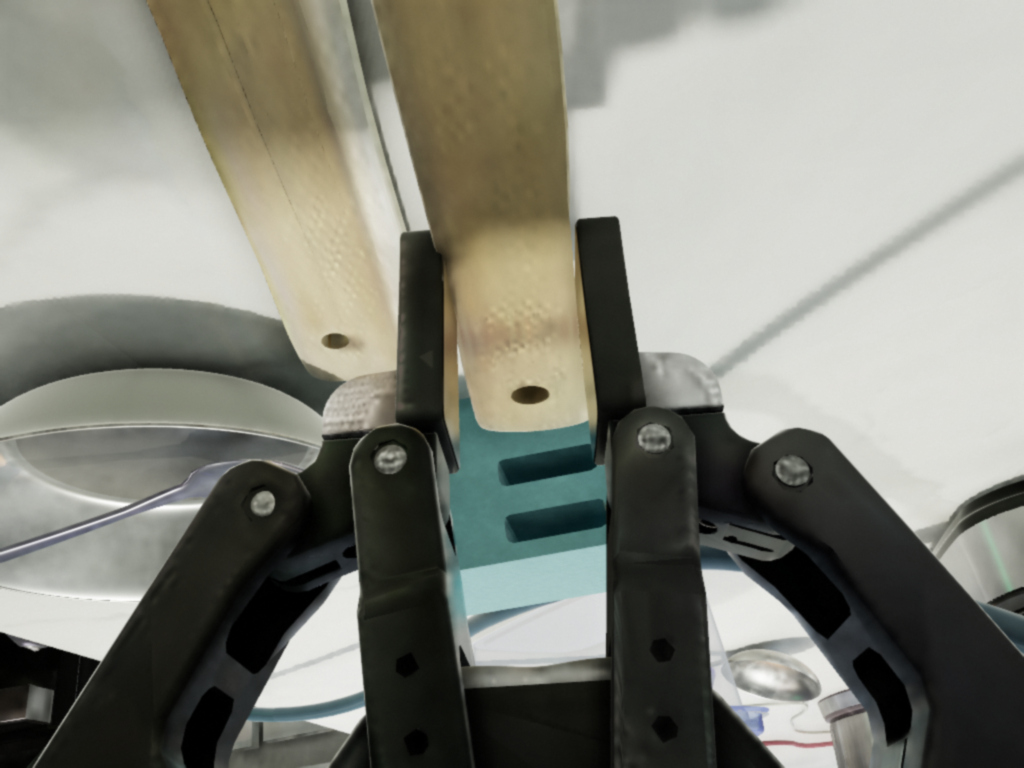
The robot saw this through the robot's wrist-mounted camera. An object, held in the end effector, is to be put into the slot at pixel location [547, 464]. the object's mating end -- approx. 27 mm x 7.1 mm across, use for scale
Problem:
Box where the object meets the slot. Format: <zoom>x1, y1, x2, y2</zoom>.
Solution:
<zoom>290, 80, 850, 640</zoom>
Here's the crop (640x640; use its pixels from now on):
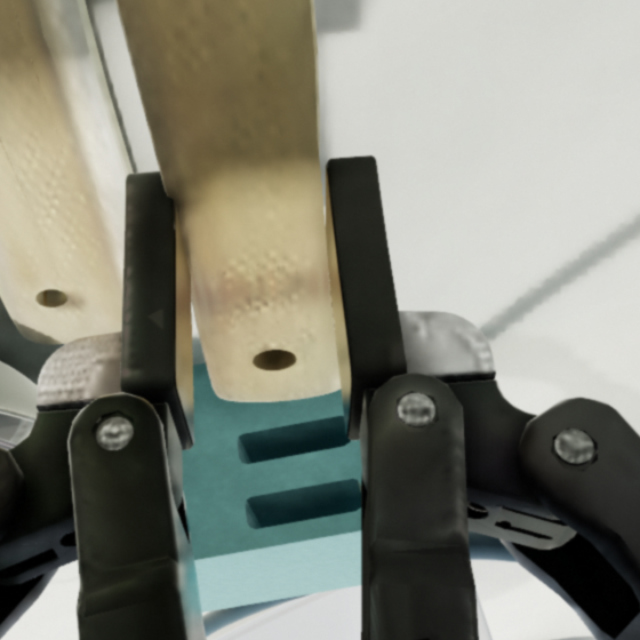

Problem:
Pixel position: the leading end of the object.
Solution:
(282, 389)

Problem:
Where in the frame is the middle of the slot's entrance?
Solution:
(293, 439)

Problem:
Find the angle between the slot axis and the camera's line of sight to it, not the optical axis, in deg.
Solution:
24

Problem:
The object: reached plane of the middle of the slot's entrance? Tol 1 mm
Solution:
no

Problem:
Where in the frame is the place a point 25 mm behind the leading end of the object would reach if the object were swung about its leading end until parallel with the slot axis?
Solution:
(261, 330)

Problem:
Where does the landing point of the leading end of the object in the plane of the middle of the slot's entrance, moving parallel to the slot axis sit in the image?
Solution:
(311, 467)

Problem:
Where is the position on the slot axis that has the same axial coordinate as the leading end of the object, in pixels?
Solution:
(262, 357)

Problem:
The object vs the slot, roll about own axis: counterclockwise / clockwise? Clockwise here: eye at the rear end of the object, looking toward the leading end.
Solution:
clockwise

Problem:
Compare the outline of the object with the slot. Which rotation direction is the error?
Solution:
Clockwise

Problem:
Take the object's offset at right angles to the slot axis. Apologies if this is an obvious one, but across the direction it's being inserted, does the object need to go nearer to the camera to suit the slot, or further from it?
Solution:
further

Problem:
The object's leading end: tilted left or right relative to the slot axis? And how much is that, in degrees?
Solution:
5° left

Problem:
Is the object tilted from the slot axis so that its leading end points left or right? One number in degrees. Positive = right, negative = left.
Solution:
-5

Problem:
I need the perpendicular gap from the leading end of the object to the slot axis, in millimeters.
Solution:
8.7
